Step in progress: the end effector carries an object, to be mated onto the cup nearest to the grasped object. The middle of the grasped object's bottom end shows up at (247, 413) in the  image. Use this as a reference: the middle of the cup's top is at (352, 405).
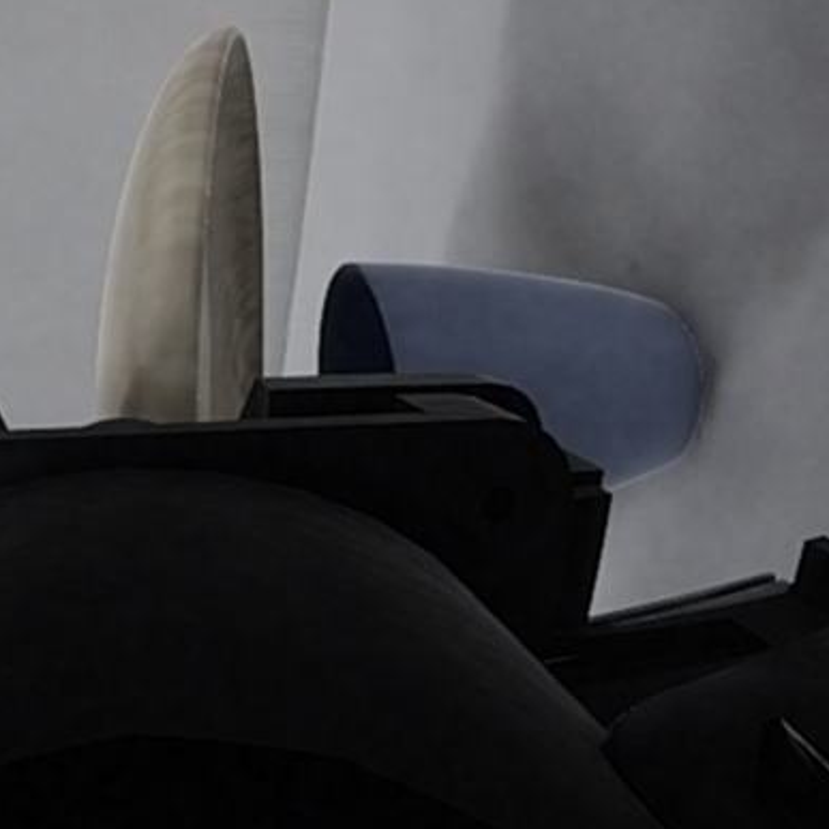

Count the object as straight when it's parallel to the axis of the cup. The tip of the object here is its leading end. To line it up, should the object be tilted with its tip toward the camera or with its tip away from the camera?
Tilt it 11.3° with its tip away from the camera.

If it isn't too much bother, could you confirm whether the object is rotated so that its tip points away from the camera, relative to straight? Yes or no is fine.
No

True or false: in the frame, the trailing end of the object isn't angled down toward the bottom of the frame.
True
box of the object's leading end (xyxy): [194, 26, 264, 803]
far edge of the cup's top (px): (318, 408)
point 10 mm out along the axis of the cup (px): (316, 408)
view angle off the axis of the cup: 73.8°
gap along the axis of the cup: 28.8 mm
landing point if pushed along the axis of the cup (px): (352, 405)
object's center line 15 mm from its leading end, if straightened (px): (190, 418)
